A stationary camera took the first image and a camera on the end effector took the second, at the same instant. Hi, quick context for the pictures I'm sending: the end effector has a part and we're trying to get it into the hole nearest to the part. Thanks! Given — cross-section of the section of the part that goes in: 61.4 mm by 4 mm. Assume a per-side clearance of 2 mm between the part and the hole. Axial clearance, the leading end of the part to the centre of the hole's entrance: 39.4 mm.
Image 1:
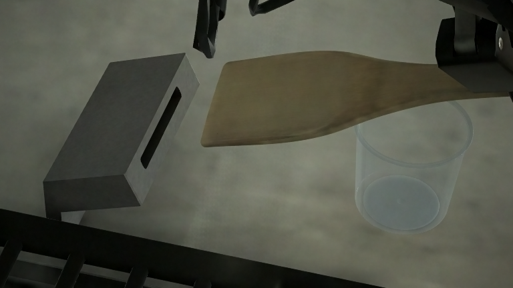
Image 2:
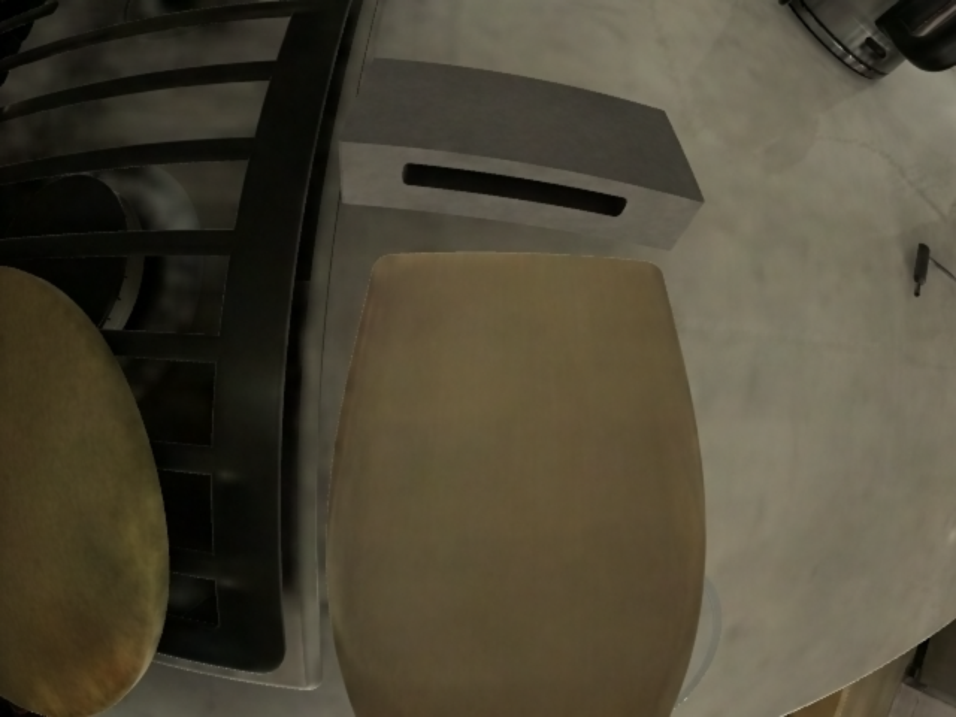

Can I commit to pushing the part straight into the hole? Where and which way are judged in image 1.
Not yet. Twist the part 11° clockwise, as seen from its tail end. Shift the part 9.5 mm toward the bottom of the picture and 12.7 mm further from the camera. Then guide it straight in.
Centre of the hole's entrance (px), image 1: (161, 126)
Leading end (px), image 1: (211, 104)
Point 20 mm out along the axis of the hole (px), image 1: (192, 123)
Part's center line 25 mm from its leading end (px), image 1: (252, 100)
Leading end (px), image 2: (519, 254)
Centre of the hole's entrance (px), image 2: (518, 188)
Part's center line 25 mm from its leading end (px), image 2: (520, 363)
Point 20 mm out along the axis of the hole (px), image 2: (520, 239)
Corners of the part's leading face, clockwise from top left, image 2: (386, 249), (649, 255), (645, 264), (389, 258)
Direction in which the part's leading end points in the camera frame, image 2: [0.04, -0.88, 0.47]
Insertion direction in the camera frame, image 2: [0.03, -0.87, 0.49]
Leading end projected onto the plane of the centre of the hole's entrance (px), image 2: (514, 143)
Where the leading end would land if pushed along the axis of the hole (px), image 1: (148, 111)

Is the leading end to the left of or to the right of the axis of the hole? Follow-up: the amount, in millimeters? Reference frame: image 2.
Left, 0.4 mm

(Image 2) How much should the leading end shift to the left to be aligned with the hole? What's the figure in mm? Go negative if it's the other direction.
-0.4
